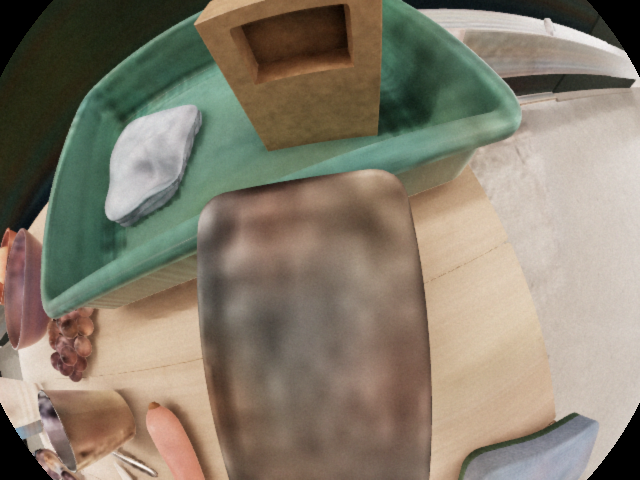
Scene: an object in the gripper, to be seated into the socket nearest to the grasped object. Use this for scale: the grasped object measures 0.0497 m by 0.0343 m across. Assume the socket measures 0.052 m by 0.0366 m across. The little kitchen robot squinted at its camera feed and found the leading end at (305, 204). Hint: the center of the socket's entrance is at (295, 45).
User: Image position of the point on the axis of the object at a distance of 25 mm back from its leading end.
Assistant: (313, 292)
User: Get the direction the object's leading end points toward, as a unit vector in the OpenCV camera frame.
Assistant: [-0.10, -0.96, 0.26]
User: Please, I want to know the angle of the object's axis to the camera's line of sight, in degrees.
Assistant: 66.1
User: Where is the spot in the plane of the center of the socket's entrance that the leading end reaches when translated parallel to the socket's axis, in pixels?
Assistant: (296, 52)
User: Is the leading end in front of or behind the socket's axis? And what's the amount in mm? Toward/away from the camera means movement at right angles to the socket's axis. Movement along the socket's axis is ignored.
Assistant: 4 mm behind
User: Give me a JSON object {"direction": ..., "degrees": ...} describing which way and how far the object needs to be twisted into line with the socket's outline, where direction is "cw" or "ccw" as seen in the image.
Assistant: {"direction": "ccw", "degrees": 1.7}
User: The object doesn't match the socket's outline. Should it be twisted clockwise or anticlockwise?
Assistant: anticlockwise
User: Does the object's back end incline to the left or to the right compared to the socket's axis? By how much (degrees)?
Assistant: 1.1° right
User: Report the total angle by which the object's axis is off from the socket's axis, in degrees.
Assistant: 1.1
